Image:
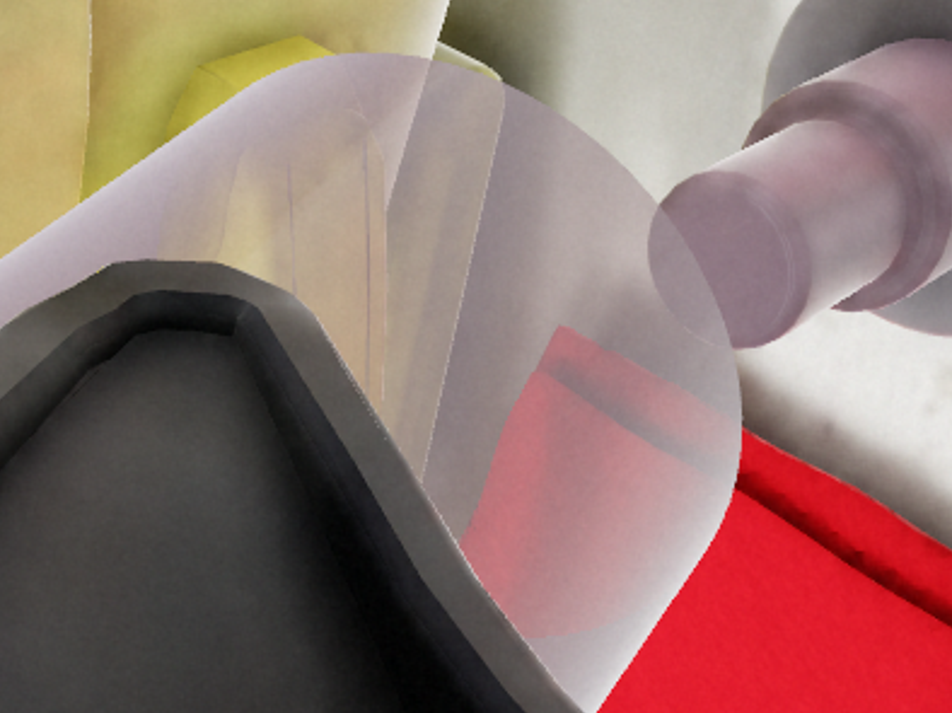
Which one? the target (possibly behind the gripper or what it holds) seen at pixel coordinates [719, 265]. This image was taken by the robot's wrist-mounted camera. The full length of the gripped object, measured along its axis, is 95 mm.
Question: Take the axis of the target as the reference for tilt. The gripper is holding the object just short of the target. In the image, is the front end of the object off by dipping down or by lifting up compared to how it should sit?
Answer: up

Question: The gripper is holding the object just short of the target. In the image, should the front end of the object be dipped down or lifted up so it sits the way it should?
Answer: down

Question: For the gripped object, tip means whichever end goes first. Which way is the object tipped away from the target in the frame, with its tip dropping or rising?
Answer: rising

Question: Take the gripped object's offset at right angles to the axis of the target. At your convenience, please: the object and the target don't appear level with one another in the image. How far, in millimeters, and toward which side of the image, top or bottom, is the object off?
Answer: Toward the top, 3.9 mm

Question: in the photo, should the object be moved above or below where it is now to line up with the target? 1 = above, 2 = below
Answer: 2

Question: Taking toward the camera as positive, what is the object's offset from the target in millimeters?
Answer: -4.9 mm

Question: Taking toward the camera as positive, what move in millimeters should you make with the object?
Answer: 4.9 mm

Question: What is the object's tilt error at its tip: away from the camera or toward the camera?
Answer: The tip is off by 5° away from the camera.

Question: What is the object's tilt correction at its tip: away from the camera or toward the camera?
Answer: The tip needs 5° toward the camera.

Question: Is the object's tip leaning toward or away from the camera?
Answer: It's leaning away from the camera.
